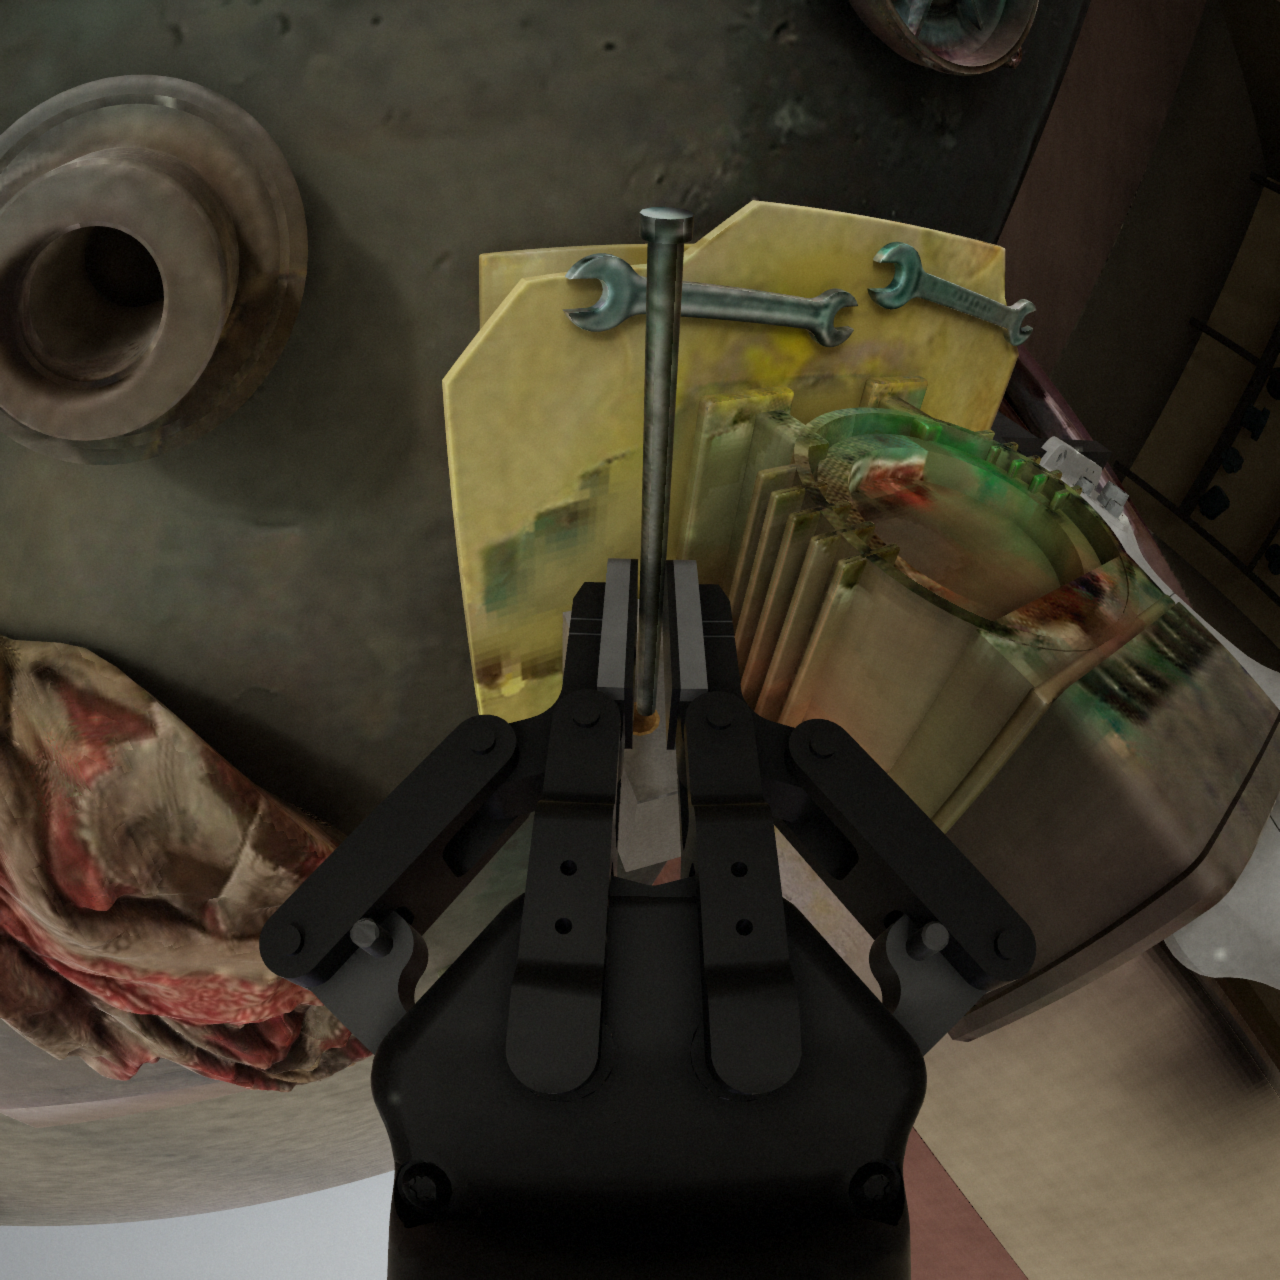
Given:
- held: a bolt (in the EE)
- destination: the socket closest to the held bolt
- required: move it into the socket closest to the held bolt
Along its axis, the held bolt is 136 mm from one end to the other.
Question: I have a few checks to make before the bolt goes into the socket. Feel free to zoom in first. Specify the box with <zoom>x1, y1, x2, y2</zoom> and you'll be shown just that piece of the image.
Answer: <zoom>570, 620, 710, 760</zoom>
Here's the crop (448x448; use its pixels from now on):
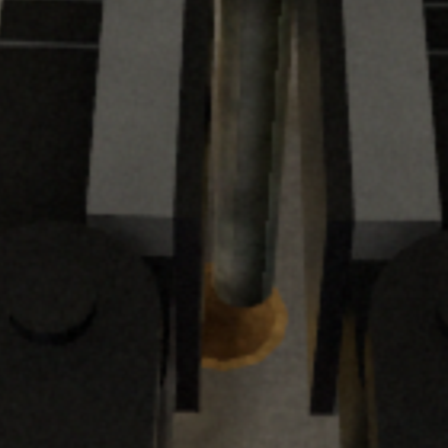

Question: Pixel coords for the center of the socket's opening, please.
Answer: (219, 315)

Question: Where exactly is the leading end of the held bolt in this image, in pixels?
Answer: (243, 282)

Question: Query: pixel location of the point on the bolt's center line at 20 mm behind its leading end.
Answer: (249, 152)

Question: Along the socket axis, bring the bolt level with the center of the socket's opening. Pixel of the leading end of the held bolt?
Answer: (240, 302)

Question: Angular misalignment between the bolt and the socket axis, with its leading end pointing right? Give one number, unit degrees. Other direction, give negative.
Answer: 3

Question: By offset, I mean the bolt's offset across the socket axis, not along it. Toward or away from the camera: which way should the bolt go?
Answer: Toward the camera

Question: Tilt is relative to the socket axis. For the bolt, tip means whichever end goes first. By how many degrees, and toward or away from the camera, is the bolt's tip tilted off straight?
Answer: 6 degrees, away from the camera.

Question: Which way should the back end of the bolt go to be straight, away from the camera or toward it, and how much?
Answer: Away from the camera, 6 degrees.

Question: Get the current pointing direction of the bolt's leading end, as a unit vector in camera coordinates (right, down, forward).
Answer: [-0.02, 0.63, 0.78]

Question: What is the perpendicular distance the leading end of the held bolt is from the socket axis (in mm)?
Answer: 2.5
